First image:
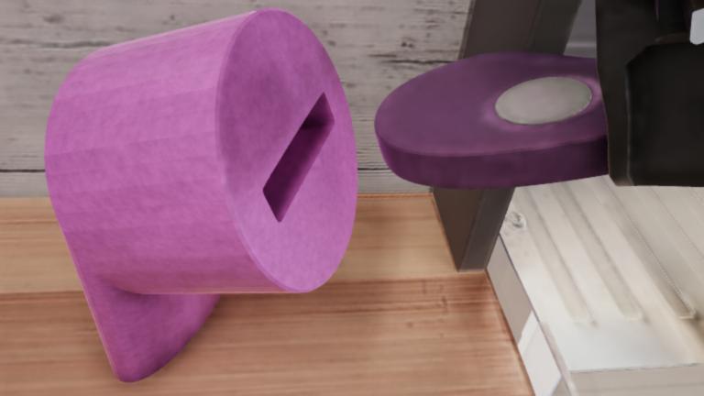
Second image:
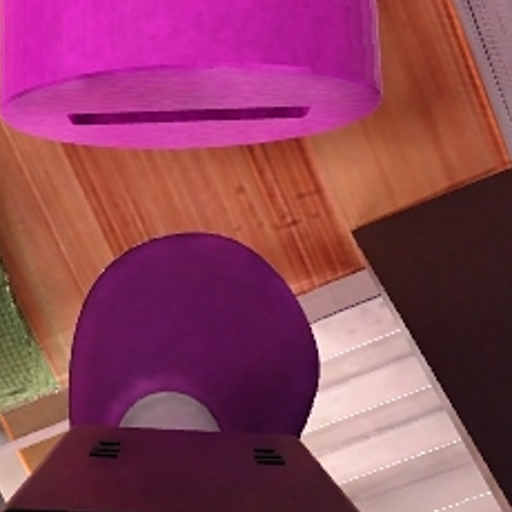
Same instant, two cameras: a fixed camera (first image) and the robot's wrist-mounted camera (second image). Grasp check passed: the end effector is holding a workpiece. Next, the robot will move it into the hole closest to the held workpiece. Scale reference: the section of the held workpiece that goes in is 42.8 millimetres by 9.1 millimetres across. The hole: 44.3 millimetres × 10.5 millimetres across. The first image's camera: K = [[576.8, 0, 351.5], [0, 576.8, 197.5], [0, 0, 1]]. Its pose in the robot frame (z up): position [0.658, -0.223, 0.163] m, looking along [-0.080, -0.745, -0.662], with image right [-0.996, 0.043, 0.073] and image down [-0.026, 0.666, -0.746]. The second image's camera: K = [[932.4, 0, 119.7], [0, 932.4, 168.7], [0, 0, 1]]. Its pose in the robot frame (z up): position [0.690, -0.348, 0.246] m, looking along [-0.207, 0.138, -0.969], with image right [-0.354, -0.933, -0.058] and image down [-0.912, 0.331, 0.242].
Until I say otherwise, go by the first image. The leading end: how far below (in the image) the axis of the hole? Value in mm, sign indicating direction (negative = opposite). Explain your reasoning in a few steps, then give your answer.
Leading end at (381,124), hole at (303,151)
Gap along the axis ≈ 22.2 mm
Pushed straight in, it lands at (297,135)
Its miss has a component of 16.1 px up in the image
Scale that way ≈ 4.05 px/mm
Offset = 16.1 / 4.05 = 4.0 mm
Final answer: -4.0
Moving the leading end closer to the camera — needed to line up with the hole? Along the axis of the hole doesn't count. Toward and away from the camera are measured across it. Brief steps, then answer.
The first image: leading end at (381,124), hole at (303,151)
The second image: leading end at (192,232), hole at (187,115)
Let g be the gap along the axis, d the offset away from the first image's camera, and s the offset downward in the first image
s ≈ -4.0 mm
In the first image it looks 18.5 mm out along the axis: 0.88 g + 0.47 d + 0.01 s = 18.5
In the second image it looks 0.2 mm across the axis (right is positive): 0.86 d - 0.51 s = 0.2
Solving: g = 22.2 mm, d = -2.1 mm
Final answer: no
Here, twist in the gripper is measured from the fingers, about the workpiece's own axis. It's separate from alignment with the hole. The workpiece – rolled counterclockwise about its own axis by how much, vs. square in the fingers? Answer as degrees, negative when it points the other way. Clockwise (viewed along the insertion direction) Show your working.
Across its leading end, its midline runs from (375,108) to (386,140)
Square in the fingers, that would run from (376,108) to (386,140)
So it's rolled about 0°
Final answer: 0
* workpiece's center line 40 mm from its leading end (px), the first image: (565,104)
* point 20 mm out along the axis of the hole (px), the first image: (377,142)
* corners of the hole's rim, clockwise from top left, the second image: (66,114), (311,105), (304,117), (73,125)
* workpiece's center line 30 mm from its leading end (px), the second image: (193,406)
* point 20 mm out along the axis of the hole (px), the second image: (191,223)
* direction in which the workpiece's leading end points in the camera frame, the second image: [0.01, -0.99, 0.14]
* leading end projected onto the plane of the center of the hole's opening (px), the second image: (188,110)
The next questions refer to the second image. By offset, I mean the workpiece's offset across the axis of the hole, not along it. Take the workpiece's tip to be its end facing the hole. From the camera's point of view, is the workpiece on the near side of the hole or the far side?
The near side.
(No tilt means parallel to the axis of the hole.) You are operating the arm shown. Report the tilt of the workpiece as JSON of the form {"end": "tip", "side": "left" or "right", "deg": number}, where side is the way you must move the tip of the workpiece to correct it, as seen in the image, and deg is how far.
{"end": "tip", "side": "left", "deg": 2}
